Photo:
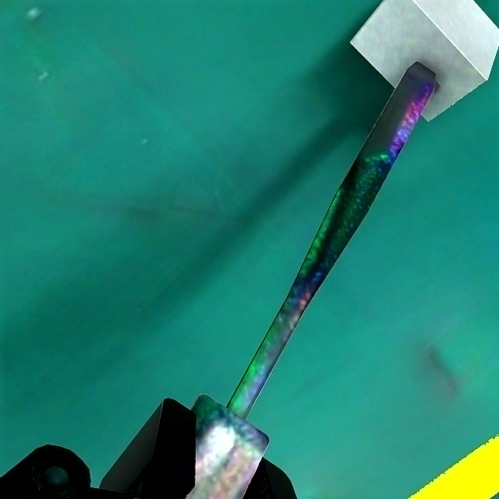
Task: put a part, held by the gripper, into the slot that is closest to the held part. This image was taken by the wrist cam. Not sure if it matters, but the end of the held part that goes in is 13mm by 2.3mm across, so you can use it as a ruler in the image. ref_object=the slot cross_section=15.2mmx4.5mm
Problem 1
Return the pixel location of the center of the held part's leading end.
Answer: (425, 69)
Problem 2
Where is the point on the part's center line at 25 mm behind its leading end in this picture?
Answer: (405, 104)
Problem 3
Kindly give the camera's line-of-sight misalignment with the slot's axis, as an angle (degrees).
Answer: 26.1
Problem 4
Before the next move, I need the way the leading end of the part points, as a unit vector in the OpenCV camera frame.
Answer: [0.51, -0.75, 0.42]
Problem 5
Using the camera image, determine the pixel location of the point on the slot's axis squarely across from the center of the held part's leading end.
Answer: (426, 81)
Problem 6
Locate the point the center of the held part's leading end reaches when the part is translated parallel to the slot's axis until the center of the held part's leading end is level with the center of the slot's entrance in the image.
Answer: (425, 68)
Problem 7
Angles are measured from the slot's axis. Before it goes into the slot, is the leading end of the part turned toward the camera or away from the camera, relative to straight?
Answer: toward
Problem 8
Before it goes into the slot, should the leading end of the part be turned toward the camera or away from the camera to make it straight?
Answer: away
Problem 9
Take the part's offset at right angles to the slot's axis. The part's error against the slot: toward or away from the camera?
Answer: Toward
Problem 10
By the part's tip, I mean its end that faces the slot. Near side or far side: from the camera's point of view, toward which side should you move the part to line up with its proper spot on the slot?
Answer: Far side
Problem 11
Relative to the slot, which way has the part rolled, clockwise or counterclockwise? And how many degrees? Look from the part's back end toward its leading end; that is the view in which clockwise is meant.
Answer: 10.2° counterclockwise
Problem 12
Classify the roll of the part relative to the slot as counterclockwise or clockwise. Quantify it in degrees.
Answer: 10.2° counterclockwise
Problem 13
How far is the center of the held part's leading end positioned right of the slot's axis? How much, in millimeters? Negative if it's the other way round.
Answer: -2.6
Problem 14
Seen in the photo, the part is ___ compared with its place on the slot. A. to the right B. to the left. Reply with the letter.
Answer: B
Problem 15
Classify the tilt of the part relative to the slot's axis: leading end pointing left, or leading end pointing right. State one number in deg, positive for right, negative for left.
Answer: 0.4
